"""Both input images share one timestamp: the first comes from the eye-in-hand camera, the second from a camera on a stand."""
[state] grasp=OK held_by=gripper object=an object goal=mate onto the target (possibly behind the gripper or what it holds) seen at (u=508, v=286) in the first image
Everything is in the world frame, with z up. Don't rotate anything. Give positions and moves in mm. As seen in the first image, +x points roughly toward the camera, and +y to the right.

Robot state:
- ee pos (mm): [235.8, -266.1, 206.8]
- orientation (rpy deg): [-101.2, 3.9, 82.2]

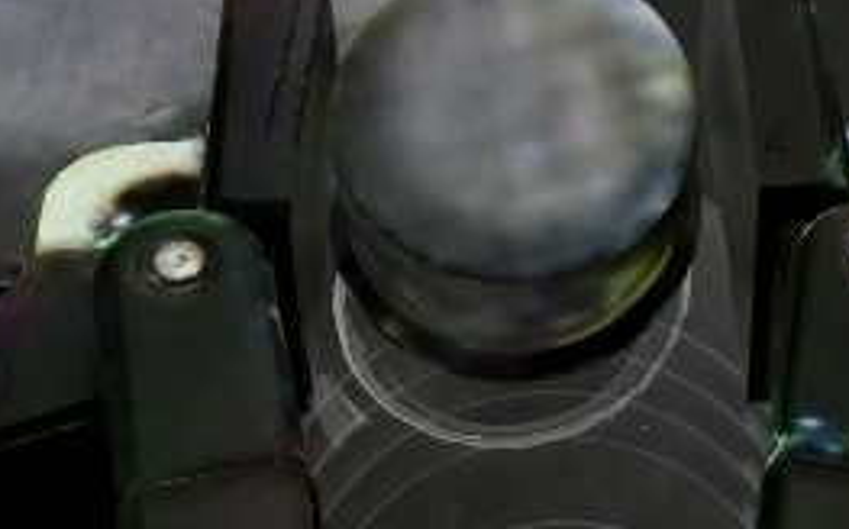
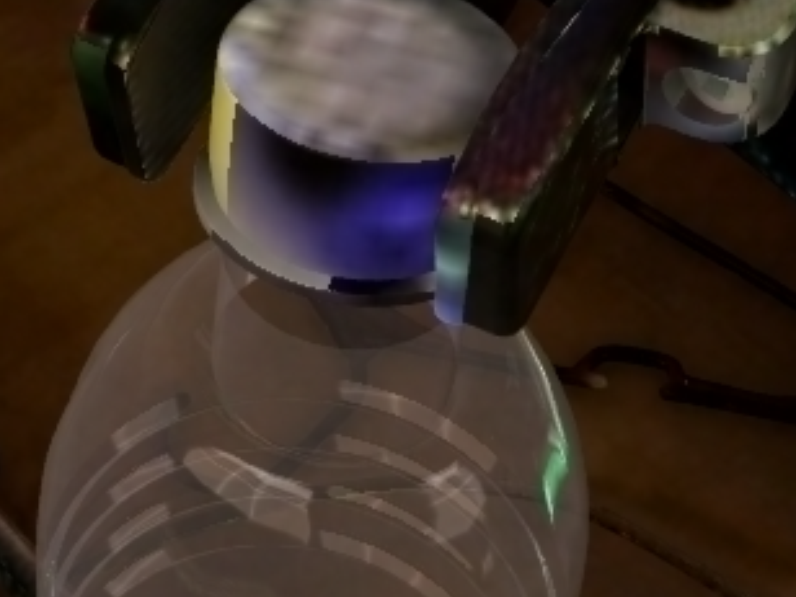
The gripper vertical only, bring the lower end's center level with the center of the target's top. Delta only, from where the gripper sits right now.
[0.0, 0.0, -18.0]
